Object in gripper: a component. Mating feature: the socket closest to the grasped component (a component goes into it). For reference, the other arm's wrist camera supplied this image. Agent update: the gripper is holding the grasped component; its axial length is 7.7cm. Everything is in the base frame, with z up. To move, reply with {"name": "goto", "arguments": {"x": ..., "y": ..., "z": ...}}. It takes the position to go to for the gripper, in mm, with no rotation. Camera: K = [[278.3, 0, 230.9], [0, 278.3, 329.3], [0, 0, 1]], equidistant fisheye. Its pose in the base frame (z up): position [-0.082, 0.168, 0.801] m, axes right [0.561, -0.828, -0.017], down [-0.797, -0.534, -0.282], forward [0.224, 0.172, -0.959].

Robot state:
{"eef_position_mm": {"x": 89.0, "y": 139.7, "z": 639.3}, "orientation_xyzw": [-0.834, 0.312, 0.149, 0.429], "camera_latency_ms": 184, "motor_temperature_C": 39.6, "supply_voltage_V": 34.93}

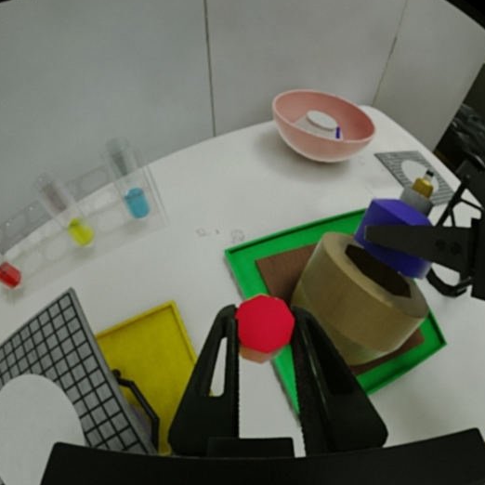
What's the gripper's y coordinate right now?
139.7 mm
